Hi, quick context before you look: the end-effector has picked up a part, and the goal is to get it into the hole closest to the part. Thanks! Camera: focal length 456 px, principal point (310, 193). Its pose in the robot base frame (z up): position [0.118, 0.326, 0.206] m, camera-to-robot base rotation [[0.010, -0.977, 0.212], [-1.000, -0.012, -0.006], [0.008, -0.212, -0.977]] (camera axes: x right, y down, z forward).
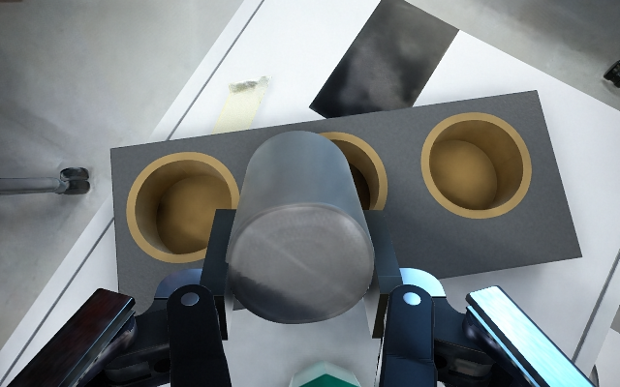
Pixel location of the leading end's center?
(298, 179)
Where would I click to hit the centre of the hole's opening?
(331, 184)
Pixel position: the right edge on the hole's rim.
(379, 184)
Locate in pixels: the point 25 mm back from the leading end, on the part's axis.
(299, 208)
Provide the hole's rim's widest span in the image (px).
96 px
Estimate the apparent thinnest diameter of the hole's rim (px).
92 px
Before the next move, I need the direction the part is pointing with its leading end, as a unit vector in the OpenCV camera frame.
[-0.03, -0.45, 0.89]
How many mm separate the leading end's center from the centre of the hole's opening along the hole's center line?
Hard to tell when looking along the axis: roughly 5 to 27 mm. A look from the side would help.
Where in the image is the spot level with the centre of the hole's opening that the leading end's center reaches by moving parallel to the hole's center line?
(299, 191)
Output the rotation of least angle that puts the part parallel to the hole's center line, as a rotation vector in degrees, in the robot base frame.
[-2, 39, 0]
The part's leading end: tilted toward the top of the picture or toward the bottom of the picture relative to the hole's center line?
Up
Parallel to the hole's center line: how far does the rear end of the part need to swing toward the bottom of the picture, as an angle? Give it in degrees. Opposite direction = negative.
-39
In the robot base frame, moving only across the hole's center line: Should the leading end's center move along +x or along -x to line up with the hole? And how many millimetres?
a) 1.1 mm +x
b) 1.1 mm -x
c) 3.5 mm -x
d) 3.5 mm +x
d
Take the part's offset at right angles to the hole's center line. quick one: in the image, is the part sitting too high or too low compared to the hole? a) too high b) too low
b
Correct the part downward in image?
No
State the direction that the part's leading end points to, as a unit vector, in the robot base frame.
[0.63, 0.03, -0.78]
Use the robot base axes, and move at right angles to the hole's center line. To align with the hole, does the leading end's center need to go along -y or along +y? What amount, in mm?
-y, 14.8 mm
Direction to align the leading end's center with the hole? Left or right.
Right
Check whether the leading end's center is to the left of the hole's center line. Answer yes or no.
Yes
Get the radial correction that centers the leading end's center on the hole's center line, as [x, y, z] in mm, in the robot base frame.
[3.5, -14.8, 0.0]
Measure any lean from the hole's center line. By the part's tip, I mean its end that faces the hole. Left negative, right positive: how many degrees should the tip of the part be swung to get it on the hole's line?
2°
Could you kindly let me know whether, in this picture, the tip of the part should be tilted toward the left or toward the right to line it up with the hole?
The tip should be tilted toward the right.
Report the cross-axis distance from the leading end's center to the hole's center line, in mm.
15.2 mm
